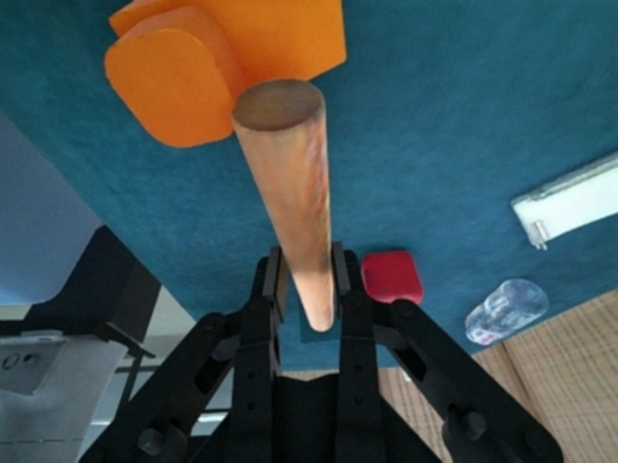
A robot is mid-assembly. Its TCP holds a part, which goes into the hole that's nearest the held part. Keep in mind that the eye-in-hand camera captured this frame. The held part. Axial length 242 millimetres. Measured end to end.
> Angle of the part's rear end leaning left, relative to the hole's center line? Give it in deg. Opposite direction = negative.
2
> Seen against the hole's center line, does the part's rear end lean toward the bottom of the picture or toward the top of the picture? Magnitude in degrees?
up, 10°
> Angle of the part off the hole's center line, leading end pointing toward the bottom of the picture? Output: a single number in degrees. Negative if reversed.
10
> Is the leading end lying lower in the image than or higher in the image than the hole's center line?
lower
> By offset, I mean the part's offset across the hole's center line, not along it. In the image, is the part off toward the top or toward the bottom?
Bottom
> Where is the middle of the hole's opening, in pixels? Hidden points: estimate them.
[320, 316]
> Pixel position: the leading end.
[321, 318]
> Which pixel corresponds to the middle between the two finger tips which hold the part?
[307, 263]
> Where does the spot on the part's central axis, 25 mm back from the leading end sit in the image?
[319, 312]
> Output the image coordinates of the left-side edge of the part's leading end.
[308, 318]
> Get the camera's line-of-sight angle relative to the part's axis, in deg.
14°
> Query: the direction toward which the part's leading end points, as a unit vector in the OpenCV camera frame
[0.09, 0.52, 0.85]
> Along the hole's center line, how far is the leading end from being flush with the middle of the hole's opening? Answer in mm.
Unclear when looking along the axis: about 9 to 40 mm. A side view would help.
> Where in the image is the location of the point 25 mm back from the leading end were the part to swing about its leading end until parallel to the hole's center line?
[320, 316]
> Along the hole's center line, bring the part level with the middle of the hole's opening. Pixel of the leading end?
[321, 319]
